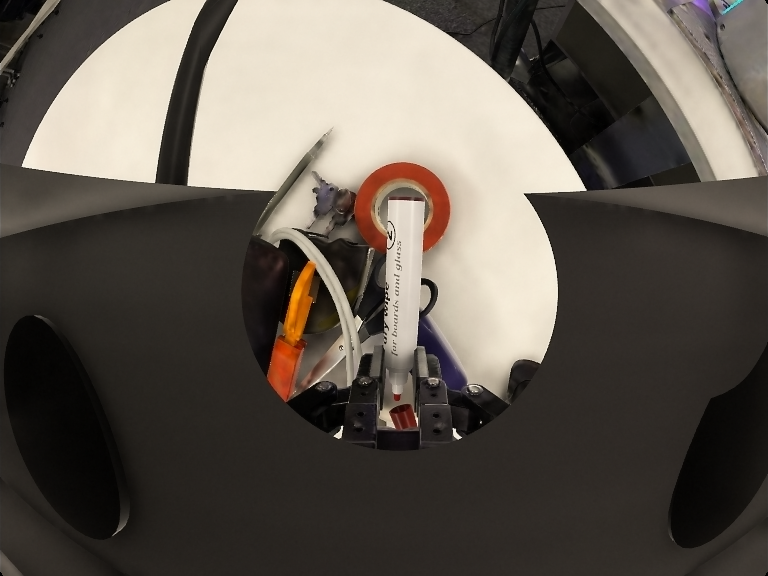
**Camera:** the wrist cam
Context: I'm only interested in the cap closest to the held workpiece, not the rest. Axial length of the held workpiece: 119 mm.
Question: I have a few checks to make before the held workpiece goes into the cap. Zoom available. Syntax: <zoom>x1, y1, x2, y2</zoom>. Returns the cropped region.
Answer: <zoom>350, 340, 450, 440</zoom>
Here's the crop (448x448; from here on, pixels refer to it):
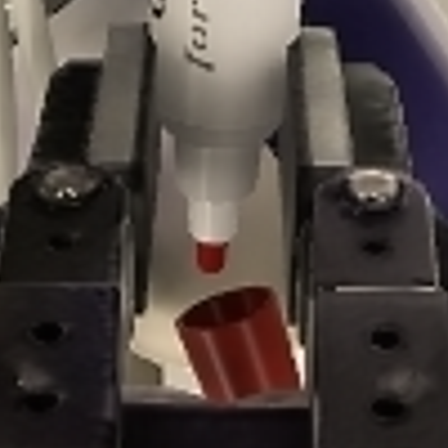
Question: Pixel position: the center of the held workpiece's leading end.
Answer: (210, 270)
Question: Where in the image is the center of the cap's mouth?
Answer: (225, 307)
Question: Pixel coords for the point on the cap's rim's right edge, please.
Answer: (268, 292)
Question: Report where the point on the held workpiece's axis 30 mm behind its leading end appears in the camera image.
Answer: (221, 75)
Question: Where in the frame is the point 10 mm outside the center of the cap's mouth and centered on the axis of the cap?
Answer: (203, 243)
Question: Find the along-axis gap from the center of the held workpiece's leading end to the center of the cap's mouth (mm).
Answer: 6.5 mm
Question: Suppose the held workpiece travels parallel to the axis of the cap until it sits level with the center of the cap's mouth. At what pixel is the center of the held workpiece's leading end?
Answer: (224, 312)
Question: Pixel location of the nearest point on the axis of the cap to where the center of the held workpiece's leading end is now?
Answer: (211, 266)
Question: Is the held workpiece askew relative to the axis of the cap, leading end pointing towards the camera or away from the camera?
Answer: away
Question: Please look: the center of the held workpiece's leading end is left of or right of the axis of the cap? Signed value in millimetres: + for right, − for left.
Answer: -0.3
